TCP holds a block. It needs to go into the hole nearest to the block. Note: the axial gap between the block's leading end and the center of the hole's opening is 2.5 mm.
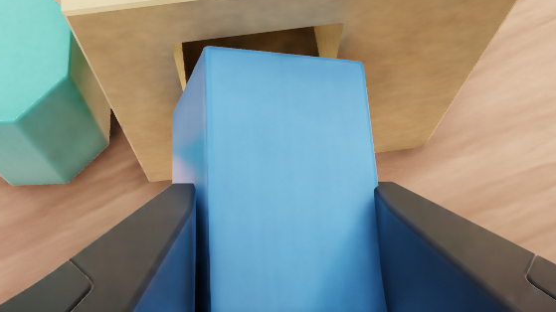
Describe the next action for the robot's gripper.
Swing the block's back end 5 degrees right, pivoting on its leading end. Turn it 18 degrees counterclockwise, as seen from its back end. Move the block 0.0006 m closer to the camera. Then slide it straight in.
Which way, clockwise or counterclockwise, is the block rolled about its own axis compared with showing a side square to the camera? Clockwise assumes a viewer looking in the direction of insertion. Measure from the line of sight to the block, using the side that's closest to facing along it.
Clockwise
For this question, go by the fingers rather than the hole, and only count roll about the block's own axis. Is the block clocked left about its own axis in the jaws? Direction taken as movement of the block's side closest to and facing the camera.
No
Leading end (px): (260, 88)
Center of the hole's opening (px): (258, 75)
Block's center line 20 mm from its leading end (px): (266, 192)
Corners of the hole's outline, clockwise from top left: (170, 43), (344, 22), (327, 99), (189, 117)
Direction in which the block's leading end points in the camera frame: [-0.04, -0.93, 0.36]
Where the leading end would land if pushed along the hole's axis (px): (258, 76)
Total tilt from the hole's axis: 5 degrees
